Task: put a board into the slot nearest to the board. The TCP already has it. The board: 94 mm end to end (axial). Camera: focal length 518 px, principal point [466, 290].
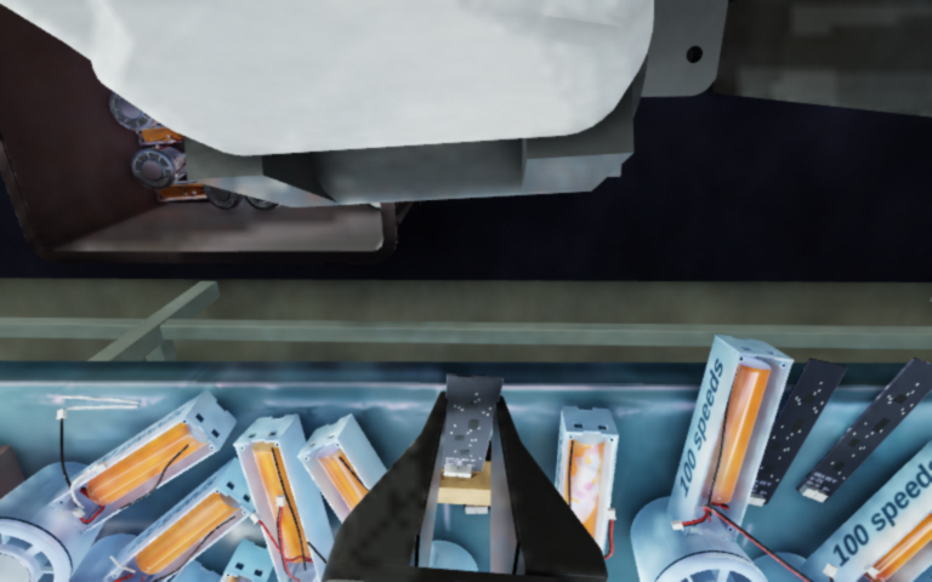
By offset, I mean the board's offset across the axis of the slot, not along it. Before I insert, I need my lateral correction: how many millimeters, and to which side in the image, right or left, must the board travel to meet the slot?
1.5 mm, left
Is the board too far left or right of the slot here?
right
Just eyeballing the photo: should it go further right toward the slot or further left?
It should go further left.
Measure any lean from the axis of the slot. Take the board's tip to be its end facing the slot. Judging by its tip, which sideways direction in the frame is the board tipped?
Left
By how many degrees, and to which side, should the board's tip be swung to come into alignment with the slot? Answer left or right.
4 degrees, right
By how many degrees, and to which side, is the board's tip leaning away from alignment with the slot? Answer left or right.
4 degrees, left
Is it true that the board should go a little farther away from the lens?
Yes
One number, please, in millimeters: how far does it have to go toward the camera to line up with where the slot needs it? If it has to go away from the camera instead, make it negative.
-3.5 mm
